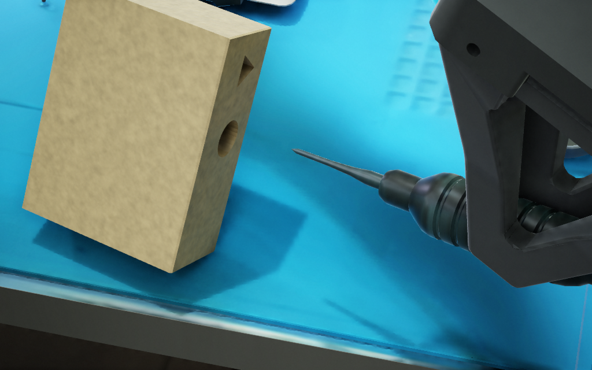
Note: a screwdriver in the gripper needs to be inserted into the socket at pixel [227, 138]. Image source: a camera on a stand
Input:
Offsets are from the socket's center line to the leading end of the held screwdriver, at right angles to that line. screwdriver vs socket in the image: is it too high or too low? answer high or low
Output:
high

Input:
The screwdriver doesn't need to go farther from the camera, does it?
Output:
Yes, it does.

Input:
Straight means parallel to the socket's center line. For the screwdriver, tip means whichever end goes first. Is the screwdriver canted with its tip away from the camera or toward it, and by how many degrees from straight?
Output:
Tip away from the camera, 10°
